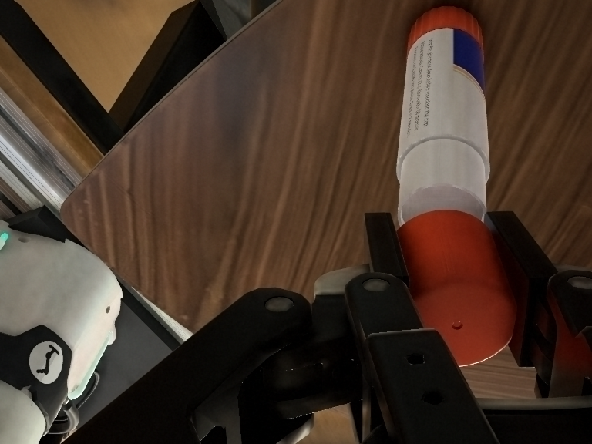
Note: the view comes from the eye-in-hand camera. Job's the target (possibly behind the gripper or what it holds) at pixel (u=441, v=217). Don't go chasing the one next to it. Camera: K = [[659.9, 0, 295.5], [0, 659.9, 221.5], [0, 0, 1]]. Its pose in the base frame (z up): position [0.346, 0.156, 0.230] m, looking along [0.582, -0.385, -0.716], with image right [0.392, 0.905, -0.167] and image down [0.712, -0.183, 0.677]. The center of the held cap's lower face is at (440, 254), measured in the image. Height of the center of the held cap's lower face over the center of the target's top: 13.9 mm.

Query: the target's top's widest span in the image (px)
90 px
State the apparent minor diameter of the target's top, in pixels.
64 px
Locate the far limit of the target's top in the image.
(441, 248)
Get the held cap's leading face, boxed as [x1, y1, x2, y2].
[386, 209, 495, 295]
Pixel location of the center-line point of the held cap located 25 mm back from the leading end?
(456, 323)
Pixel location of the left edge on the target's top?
(397, 216)
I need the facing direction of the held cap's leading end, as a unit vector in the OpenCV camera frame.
[0.04, -0.56, 0.83]
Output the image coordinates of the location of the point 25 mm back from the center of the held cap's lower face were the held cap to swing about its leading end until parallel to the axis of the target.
(439, 334)
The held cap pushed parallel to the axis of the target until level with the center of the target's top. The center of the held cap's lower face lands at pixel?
(440, 216)
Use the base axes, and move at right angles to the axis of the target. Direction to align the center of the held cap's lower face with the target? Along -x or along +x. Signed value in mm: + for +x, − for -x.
0.3
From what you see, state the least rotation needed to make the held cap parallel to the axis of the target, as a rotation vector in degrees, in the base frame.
[11, 6, 0]
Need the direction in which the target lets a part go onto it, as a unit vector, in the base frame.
[0.00, 0.00, -1.00]
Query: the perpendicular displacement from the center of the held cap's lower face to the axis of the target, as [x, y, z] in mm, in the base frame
[0.3, 0.1, 0.0]
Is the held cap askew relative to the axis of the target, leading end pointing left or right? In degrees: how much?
Left, 9°
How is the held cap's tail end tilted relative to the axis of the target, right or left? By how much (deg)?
Right, 9°
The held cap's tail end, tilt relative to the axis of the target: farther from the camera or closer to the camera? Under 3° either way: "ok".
Closer
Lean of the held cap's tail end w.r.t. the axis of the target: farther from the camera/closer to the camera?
Closer
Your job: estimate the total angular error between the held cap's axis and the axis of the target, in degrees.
12°
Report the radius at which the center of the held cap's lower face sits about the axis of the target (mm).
0.4 mm
